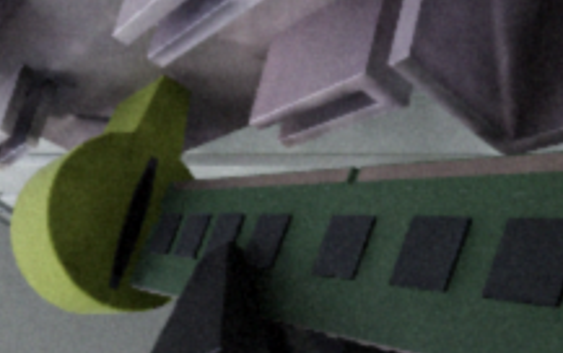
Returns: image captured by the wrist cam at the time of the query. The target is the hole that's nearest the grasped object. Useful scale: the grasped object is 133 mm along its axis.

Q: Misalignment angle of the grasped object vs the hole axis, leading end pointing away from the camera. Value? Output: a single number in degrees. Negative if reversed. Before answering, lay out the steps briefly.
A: Leading end at (151, 234)
50 mm back along its center line: (258, 242)
If it were straight, that would be at (270, 204)
The difference has a component of 19.4 px nearer to the camera
At about 3.88 px/mm, that's 19.4 / 3.88 = 5.0 mm
Its tail end leans asin(5.0 / 50) = 6° that way, so its leading end points further from the camera
=> 6
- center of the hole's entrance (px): (133, 221)
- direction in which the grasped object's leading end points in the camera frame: [-0.48, -0.11, 0.87]
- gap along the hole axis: 4.8 mm
